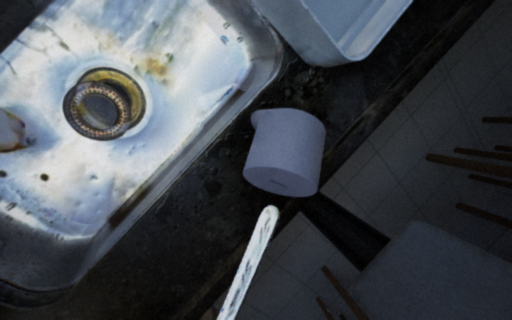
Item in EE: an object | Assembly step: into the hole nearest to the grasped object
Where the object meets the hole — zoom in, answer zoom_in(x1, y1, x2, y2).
zoom_in(190, 140, 340, 290)
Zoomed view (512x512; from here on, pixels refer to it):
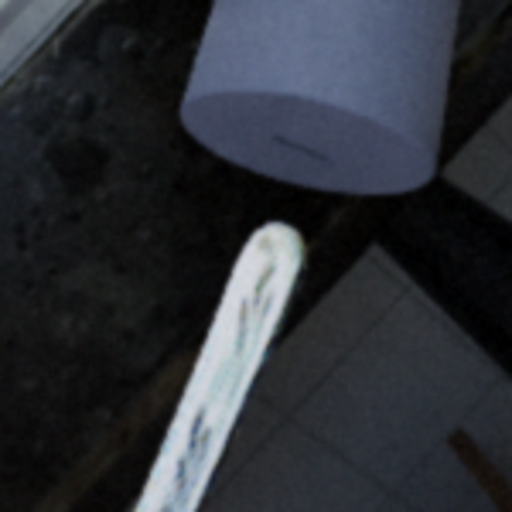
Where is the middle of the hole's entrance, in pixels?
(302, 149)
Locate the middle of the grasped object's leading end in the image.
(290, 226)
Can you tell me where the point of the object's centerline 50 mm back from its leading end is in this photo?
(204, 422)
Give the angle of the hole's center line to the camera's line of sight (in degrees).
71°
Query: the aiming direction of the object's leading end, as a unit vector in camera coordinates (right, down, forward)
[0.43, -0.82, 0.38]
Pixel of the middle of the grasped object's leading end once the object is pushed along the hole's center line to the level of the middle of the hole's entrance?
(307, 151)
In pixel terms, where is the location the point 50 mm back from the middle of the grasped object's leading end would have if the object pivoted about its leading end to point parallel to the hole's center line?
(242, 438)
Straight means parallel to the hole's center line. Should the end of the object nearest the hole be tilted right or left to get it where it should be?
left
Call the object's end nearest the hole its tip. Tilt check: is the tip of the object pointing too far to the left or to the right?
right
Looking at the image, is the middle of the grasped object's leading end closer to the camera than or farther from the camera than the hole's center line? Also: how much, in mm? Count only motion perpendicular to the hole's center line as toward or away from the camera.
Unclear from this view: somewhere between 8.0 mm closer and 4.0 mm farther. I'd look again from closer, or from another side.
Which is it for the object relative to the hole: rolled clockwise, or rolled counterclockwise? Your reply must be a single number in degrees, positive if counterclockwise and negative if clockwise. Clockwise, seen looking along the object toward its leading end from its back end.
-5
